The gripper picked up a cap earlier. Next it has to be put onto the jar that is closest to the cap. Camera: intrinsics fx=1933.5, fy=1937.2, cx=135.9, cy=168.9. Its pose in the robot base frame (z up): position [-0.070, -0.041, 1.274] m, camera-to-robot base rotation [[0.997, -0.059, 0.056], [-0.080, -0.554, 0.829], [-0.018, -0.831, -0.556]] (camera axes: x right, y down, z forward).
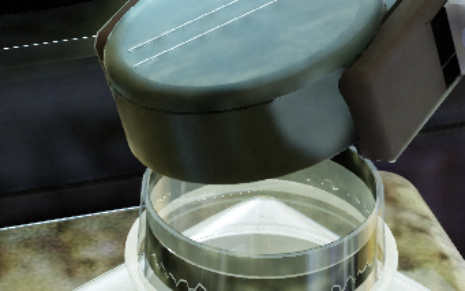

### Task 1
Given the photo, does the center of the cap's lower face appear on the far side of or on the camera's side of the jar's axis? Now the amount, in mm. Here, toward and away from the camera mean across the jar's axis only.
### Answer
0 mm
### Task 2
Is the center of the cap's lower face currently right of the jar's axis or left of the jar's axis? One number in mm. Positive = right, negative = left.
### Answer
0
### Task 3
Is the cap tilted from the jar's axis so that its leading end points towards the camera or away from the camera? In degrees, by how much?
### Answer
0°
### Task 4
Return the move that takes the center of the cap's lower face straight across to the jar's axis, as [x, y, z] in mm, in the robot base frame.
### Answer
[0.1, -0.2, 0.0]
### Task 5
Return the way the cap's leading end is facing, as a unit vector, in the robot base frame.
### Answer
[0.24, -0.04, -0.97]
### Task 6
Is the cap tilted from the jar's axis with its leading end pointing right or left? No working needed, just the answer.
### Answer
right
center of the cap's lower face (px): (263, 104)
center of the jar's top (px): (262, 186)
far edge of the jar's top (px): (263, 120)
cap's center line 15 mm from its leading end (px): (245, 38)
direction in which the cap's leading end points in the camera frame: [0.26, 0.81, 0.52]
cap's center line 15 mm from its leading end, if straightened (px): (264, 37)
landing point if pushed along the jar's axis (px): (261, 185)
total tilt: 14°
